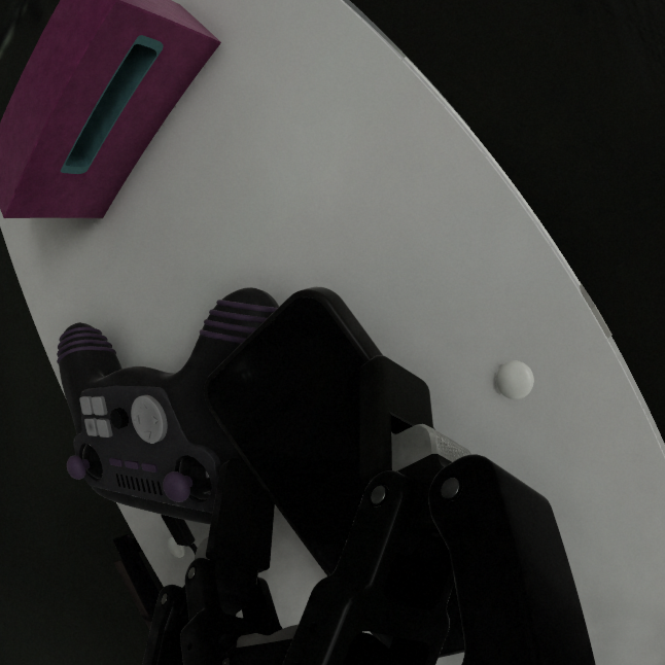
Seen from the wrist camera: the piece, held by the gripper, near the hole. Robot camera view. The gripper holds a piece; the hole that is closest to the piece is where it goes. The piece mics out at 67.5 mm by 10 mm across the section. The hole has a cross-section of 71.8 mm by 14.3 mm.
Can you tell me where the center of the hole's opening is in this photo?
(108, 109)

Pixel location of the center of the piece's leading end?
(252, 336)

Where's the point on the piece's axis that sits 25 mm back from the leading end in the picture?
(295, 397)

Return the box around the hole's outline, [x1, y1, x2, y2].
[64, 43, 159, 167]

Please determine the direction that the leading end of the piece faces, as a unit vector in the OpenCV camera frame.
[-0.57, -0.81, 0.11]

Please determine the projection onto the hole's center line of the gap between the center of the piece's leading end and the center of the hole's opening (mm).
136.2

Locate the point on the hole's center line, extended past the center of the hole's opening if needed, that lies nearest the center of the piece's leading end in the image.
(262, 337)

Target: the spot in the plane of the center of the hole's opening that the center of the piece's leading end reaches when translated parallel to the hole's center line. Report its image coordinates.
(96, 102)

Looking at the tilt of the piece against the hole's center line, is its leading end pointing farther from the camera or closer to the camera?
Closer

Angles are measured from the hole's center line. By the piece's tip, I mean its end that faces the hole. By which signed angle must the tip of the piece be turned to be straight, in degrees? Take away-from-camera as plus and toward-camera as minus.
+5°

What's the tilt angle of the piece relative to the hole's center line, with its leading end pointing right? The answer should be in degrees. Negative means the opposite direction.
-1

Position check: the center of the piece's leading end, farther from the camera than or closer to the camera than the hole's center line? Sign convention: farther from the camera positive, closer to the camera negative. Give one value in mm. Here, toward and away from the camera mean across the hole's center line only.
-8.0

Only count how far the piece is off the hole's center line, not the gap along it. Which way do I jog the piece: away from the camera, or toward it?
away

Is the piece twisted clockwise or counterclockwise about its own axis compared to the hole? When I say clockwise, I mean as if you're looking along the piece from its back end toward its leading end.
Counterclockwise

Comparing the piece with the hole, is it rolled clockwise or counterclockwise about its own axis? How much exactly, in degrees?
4 degrees counterclockwise
